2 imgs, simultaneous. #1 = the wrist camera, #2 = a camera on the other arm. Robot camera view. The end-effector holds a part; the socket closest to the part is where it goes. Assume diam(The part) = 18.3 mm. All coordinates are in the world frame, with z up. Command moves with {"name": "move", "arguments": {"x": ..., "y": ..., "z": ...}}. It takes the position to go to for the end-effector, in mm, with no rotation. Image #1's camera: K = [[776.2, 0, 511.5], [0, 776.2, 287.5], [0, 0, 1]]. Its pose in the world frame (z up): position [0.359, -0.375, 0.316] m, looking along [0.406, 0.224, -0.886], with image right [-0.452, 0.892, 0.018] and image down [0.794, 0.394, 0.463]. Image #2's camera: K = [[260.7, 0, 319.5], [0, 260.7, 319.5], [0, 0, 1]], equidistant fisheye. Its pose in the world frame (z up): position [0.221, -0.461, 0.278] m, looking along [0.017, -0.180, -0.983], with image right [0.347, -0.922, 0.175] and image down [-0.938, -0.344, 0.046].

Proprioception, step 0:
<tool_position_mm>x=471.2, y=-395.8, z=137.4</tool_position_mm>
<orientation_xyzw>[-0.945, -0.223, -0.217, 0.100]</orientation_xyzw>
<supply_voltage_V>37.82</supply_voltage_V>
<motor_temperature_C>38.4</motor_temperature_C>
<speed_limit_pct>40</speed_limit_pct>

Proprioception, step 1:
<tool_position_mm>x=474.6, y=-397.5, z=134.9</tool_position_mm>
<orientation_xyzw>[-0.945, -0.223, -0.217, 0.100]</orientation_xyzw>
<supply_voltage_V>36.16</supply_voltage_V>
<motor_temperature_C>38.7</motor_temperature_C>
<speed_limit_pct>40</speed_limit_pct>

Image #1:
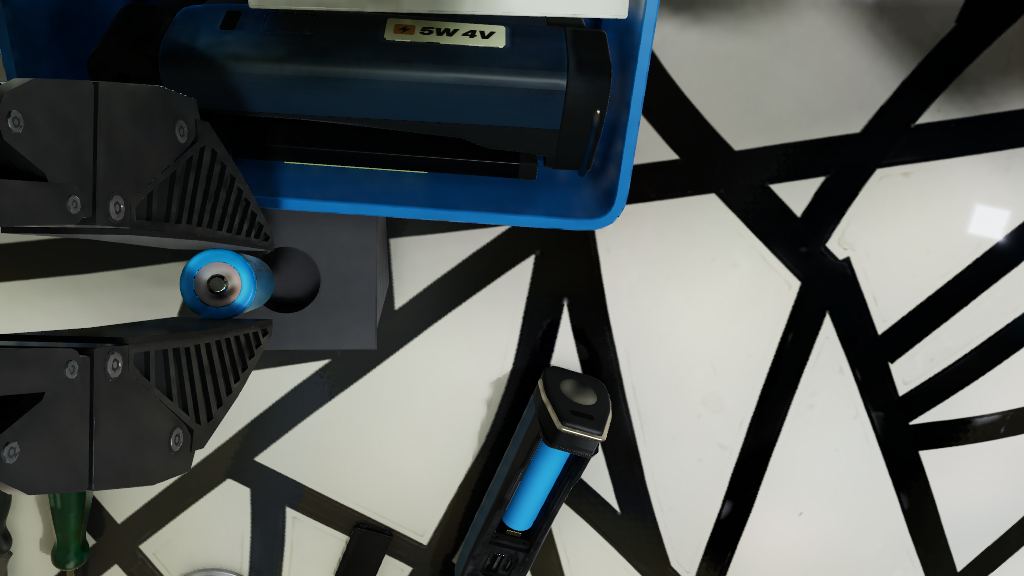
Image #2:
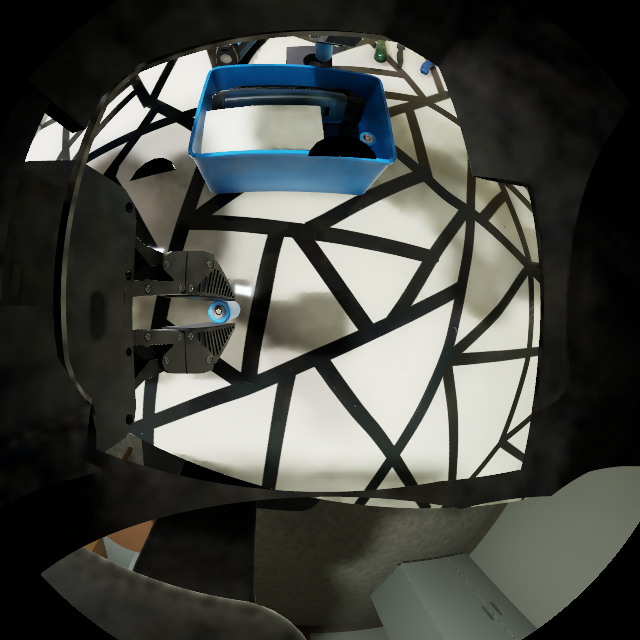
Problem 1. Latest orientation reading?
[-0.945, -0.223, -0.217, 0.100]
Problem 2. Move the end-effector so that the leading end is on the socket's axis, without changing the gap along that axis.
{"name": "move", "arguments": {"x": 470.3, "y": -386.5, "z": 132.8}}
